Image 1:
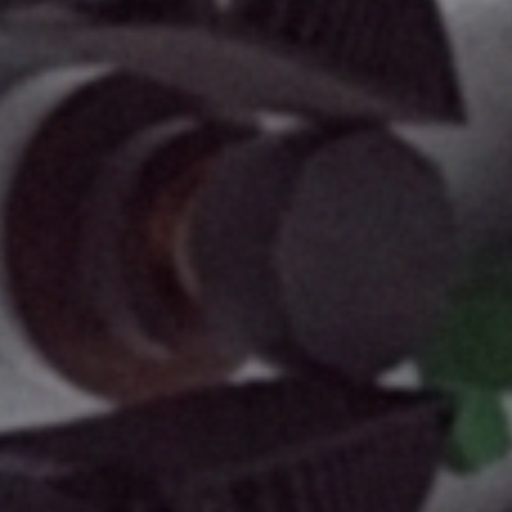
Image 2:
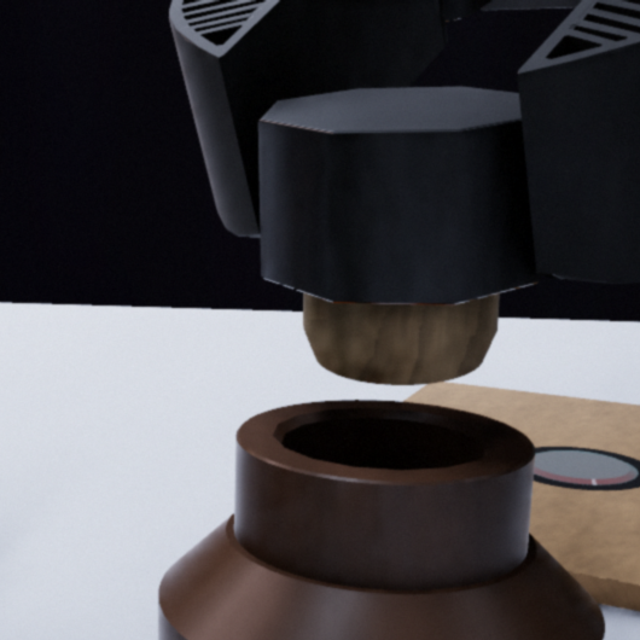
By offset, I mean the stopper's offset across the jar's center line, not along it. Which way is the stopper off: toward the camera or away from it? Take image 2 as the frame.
Away from the camera, 3 mm.
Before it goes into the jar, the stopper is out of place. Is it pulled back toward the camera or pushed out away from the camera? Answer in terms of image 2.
Pushed out
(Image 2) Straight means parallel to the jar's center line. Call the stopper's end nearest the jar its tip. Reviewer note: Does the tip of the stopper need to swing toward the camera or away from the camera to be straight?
The tip needs to swing 7° toward the camera.
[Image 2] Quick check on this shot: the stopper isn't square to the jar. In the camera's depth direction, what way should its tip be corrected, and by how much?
Toward the camera, 7°
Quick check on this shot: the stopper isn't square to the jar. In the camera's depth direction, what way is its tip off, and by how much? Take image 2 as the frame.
Away from the camera, 7°
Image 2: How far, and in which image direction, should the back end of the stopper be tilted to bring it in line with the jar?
2° to the right
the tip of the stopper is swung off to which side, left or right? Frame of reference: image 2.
right
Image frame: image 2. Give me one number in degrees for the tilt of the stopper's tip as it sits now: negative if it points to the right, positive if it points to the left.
-2°
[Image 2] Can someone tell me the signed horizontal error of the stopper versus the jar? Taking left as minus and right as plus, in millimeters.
+1 mm
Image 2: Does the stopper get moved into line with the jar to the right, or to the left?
left
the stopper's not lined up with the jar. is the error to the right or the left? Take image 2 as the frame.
to the right
